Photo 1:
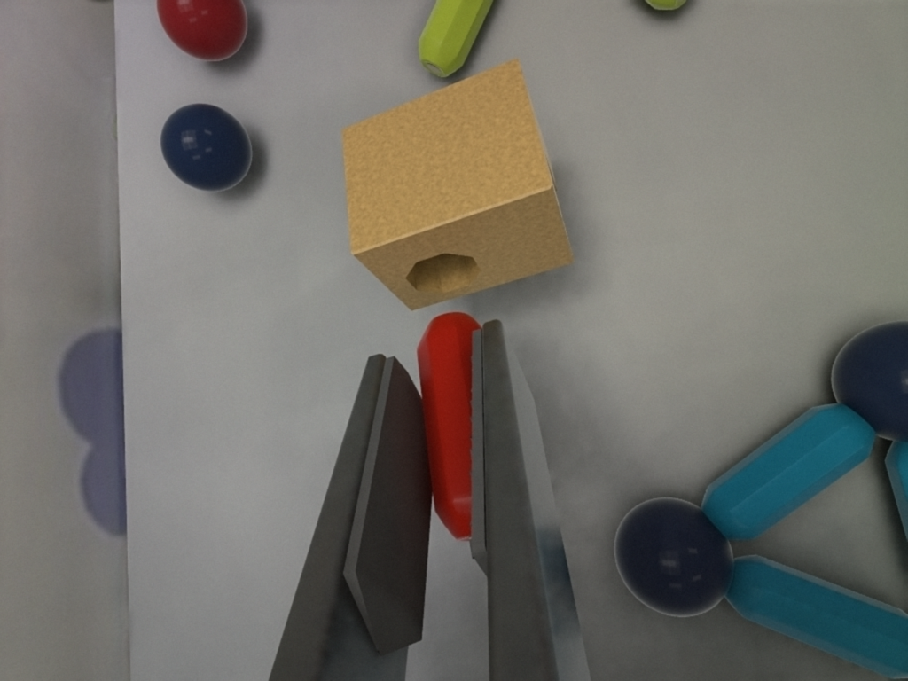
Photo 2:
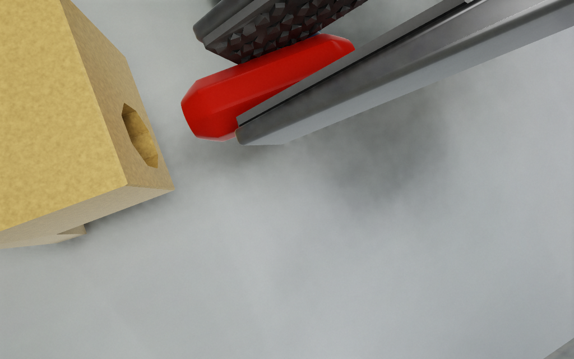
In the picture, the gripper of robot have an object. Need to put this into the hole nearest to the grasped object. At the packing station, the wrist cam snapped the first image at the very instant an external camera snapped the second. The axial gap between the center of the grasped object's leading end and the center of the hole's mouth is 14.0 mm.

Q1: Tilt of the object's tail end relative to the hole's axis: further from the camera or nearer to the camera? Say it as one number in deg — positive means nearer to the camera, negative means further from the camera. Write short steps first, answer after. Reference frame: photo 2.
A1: If it were straight, the object would be seen about 83° from end-on
It's seen about 80° from end-on
Its tail end leans 83 - 80 = 3° nearer to the camera, so its leading end points further from the camera
Answer: 3
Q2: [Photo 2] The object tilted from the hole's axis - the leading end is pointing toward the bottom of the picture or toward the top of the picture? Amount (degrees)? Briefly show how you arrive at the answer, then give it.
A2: Leading end at [189, 120]
30 mm back along its center line: [286, 83]
If it were straight, that would be at [286, 86]
The difference has a component of 2.9 px toward the top of the picture
At about 3.56 px/mm, that's 2.9 / 3.56 = 0.8 mm
Its tail end leans asin(0.8 / 30) = 2° that way, so its leading end points toward the bottom of the picture
Answer: Down, 2 degrees
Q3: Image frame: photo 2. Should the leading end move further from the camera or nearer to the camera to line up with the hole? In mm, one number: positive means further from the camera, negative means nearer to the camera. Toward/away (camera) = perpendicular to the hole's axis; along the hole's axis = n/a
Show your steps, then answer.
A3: Photo 2: leading end at [189, 120], hole at [141, 136]
Photo 1: leading end at [451, 322], hole at [443, 274]
Let g be the gap along the axis, d the offset away from photo 2's camera, and s the offset downward in photo 2
s ≈ 0.0 mm
In photo 2 it looks 13.5 mm out along the axis: 0.96 g + 0.27 d = 13.5
In photo 1 it looks 0.0 mm across the axis (right is positive): 0.57 d - 0.82 s = 0.0
Solving: g = 14.1 mm, d = 0.0 mm
Answer: 0.0
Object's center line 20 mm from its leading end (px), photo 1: [462, 398]
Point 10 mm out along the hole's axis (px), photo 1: [448, 308]
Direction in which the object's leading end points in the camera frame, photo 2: [-0.93, 0.37, -0.05]
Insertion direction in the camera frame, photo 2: [-0.93, 0.36, -0.10]
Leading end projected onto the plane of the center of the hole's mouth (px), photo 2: [141, 137]
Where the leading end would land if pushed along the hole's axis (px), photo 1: [443, 274]
